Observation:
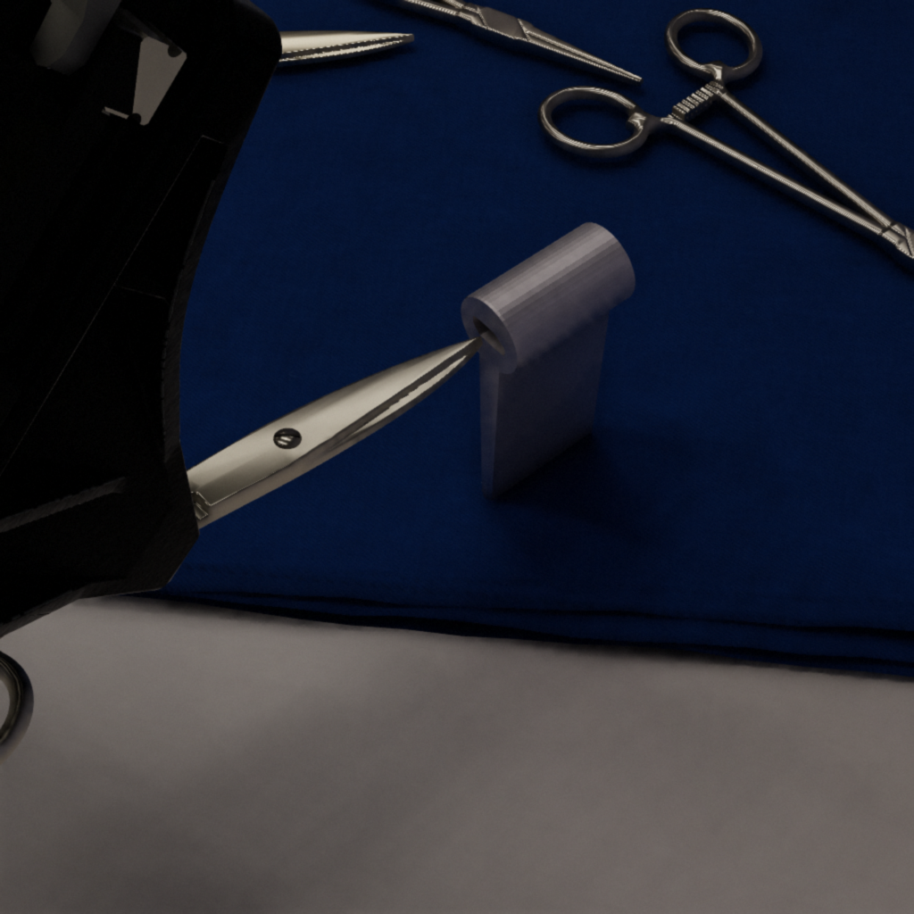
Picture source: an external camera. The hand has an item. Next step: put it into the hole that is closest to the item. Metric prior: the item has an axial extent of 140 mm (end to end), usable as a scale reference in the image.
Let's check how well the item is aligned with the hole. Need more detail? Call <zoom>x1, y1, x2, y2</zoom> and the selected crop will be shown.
<zoom>330, 280, 500, 450</zoom>
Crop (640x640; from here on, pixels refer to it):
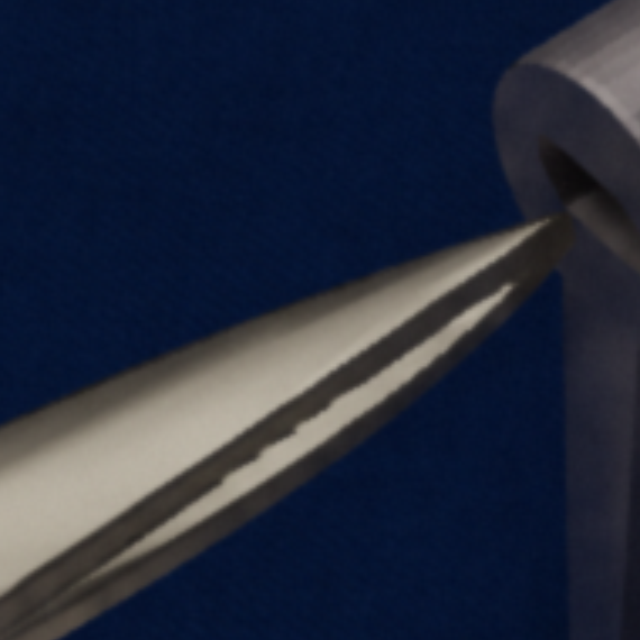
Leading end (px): [573, 226]
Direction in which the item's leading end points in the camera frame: [0.77, -0.45, 0.45]
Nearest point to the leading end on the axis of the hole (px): [572, 225]
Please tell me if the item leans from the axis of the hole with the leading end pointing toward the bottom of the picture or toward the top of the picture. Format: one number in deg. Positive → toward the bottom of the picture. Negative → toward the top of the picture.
3.1
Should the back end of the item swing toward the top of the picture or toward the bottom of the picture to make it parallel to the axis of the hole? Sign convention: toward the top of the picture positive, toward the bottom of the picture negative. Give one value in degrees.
-3.1
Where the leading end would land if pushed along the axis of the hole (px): [598, 210]
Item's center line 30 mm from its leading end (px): [117, 479]
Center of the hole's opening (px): [598, 209]
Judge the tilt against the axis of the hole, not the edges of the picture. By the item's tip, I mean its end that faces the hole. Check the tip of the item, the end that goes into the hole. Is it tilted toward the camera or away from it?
Away from it
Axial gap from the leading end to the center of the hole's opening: 2 mm
